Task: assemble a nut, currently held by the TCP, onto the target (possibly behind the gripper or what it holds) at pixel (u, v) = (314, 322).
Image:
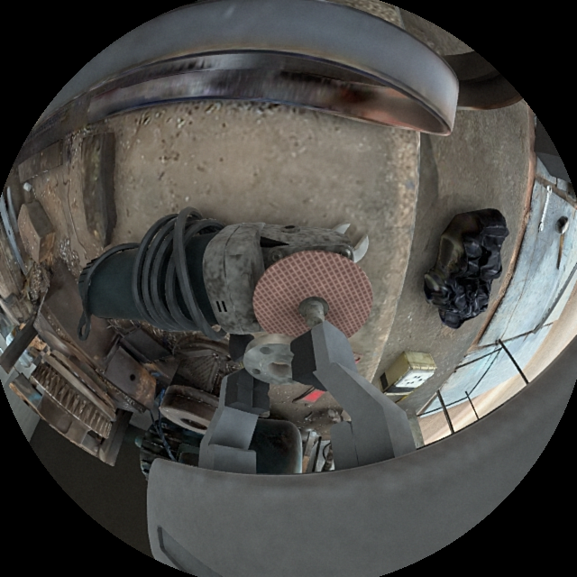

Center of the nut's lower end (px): (280, 357)
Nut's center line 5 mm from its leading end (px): (279, 367)
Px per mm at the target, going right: 2.1
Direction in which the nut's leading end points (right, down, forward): [0.05, -0.55, 0.83]
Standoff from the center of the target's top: 19 mm
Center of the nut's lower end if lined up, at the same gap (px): (316, 353)
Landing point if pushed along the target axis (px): (283, 327)
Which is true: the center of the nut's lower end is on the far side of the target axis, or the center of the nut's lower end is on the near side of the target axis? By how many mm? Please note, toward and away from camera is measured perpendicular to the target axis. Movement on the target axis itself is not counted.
Far side, 3 mm
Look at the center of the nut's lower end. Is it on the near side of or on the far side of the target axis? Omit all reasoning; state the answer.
Far side
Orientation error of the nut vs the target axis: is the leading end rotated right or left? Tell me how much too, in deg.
Right, 0.5°
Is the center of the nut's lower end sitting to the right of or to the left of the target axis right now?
Left
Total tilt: 0.9°
